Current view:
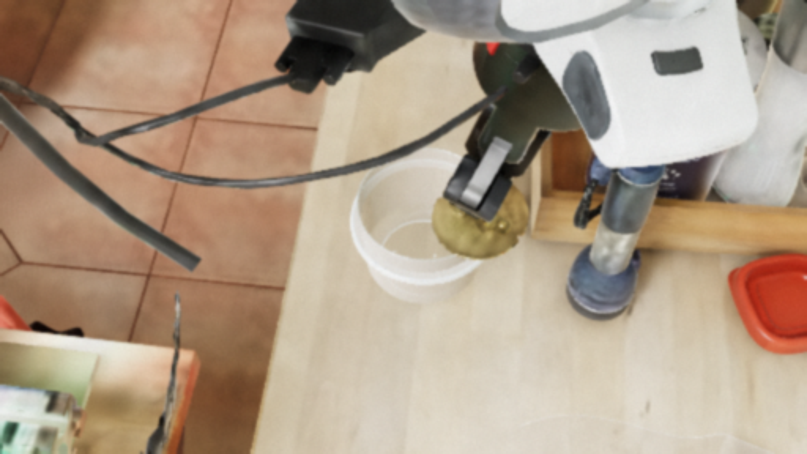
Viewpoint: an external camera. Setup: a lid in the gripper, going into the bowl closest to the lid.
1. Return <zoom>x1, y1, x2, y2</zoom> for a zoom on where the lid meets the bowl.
<zoom>300, 30, 670, 400</zoom>
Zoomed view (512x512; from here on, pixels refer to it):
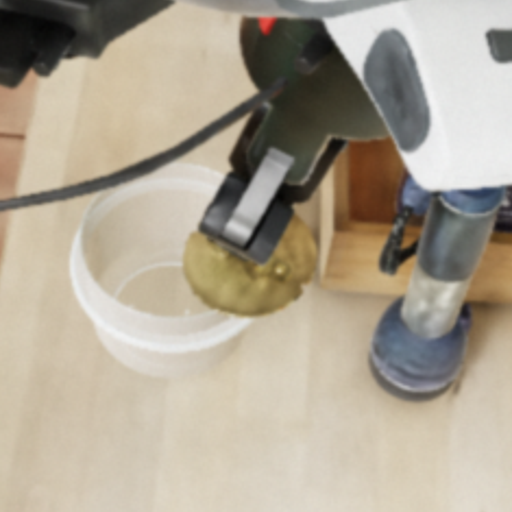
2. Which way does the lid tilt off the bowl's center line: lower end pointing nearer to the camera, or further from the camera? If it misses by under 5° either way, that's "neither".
neither
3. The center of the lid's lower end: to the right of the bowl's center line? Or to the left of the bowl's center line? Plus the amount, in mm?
right, 35 mm
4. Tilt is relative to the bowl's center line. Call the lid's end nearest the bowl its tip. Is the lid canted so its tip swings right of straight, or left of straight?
Right
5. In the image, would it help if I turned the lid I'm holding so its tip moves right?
No
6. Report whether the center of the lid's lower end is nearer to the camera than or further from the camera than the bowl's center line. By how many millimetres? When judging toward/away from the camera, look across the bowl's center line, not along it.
nearer, 12 mm
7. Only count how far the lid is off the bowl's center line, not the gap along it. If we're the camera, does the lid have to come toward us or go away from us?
away from us
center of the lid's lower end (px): (249, 258)
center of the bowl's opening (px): (173, 237)
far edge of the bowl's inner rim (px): (179, 164)
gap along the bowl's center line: 6 mm
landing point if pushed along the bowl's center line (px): (248, 265)
